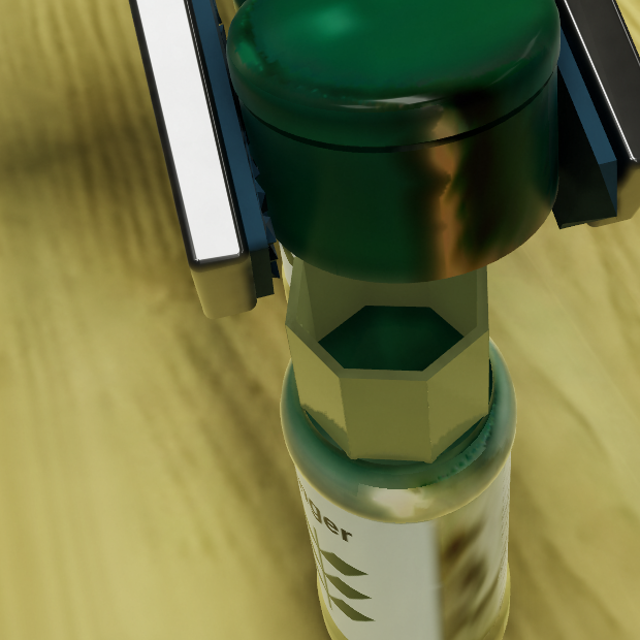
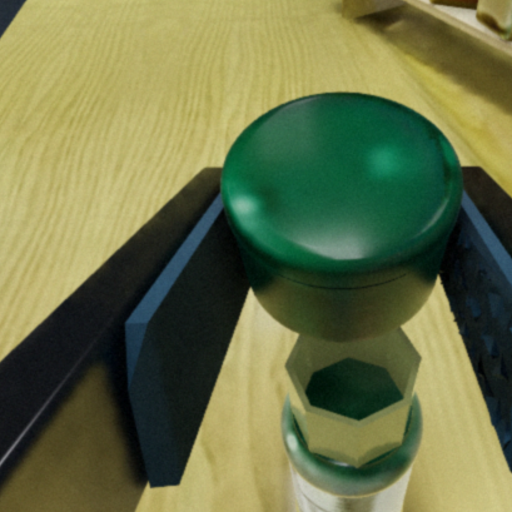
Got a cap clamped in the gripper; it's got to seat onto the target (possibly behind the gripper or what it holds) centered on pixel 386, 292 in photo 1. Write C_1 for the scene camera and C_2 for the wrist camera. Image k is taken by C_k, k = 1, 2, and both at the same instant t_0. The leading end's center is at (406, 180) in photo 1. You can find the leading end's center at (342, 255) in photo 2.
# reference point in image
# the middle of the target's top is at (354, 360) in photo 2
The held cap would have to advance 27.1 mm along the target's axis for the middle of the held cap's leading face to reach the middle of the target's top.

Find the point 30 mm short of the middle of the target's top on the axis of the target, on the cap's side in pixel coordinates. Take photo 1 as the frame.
(373, 136)
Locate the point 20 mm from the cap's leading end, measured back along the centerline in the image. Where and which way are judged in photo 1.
(390, 34)
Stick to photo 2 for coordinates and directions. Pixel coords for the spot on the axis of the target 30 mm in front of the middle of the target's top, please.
(356, 266)
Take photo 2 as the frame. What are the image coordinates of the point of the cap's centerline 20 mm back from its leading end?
(342, 179)
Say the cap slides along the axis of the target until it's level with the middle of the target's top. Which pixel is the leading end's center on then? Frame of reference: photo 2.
(343, 339)
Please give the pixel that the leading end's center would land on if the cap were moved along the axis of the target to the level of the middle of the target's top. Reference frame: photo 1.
(415, 320)
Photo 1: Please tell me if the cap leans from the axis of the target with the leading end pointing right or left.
right
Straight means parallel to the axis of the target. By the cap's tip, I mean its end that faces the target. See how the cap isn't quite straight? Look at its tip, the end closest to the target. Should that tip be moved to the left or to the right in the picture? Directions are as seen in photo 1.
Left
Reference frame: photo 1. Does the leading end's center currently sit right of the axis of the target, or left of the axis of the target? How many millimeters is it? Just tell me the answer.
right, 3.5 mm
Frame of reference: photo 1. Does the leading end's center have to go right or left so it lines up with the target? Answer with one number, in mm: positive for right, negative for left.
-3.5
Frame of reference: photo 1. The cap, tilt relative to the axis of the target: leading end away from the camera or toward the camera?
toward
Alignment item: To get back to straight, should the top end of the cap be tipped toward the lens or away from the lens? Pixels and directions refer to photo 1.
The top end should be tipped 9° toward the lens.
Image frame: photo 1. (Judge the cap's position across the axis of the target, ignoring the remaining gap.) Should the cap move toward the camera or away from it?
away
